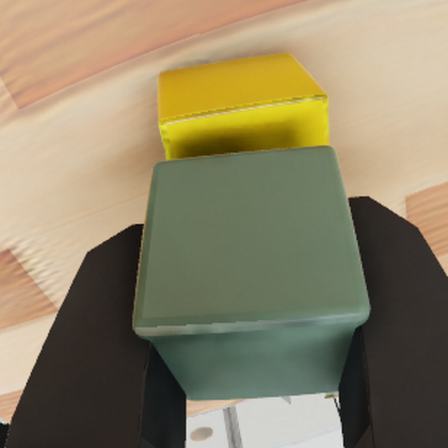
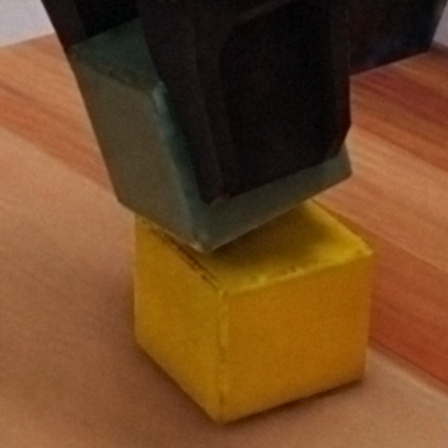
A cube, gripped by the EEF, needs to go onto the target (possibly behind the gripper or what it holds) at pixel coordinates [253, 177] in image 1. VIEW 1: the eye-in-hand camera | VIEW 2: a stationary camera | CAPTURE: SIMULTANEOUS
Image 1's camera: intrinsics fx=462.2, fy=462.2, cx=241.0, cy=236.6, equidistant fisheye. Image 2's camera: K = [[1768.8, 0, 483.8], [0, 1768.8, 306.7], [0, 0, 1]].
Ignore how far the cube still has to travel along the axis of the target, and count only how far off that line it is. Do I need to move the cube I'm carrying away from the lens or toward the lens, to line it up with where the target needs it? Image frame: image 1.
I need to move it toward the lens.
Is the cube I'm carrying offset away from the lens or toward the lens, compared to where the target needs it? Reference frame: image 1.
It's offset away from the lens.
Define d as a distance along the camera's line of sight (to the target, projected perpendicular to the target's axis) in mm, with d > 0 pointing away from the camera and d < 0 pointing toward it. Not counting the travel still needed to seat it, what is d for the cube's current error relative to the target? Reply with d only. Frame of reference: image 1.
2
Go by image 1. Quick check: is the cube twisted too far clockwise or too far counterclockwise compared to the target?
counterclockwise
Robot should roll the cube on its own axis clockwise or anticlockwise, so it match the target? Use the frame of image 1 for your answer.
clockwise
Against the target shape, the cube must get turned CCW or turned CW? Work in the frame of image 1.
CW
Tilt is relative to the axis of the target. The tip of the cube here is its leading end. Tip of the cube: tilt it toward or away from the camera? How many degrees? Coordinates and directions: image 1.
Away, 12°
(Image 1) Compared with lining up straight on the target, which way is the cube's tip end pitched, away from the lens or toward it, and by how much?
Toward the lens, 12°
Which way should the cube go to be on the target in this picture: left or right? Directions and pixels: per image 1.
right
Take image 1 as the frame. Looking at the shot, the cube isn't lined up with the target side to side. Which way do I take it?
Right
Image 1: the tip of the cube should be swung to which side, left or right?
left
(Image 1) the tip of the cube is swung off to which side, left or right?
right
